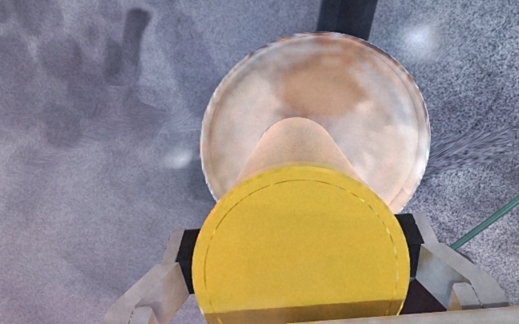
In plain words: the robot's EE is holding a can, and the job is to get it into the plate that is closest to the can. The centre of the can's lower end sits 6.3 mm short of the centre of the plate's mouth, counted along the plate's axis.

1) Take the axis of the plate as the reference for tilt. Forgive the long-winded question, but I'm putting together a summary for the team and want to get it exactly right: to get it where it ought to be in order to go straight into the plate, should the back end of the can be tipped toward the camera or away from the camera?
Away
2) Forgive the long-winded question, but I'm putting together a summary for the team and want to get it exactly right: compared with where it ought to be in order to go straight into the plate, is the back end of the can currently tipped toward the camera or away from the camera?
Toward
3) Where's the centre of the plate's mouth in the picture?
(315, 151)
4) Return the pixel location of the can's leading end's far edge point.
(302, 195)
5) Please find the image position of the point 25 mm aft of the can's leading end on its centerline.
(296, 162)
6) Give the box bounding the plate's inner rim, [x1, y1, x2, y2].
[203, 35, 426, 248]
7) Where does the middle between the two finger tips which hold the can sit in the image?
(299, 230)
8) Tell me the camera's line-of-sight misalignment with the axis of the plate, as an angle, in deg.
21.2
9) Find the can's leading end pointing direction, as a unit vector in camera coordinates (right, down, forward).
[-0.01, -0.12, 0.99]
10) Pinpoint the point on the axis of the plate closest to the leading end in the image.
(316, 153)
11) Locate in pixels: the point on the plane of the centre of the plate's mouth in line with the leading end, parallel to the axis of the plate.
(296, 154)
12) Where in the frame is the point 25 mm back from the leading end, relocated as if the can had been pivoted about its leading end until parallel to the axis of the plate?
(297, 168)
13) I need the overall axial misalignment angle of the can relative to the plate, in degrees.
10.6
